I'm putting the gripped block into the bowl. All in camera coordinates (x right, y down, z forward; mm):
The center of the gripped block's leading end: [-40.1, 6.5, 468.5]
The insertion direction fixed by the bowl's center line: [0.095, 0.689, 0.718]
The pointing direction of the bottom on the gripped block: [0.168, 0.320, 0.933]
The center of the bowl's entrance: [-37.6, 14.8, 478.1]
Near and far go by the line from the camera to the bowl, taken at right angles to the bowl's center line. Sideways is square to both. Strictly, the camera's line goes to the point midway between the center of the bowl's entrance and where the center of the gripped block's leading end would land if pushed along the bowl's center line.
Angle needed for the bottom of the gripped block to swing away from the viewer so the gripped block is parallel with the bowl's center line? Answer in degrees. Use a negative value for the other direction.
-23
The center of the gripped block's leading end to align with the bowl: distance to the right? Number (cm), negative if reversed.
+0.15
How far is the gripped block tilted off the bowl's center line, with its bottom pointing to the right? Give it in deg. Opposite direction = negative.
+10
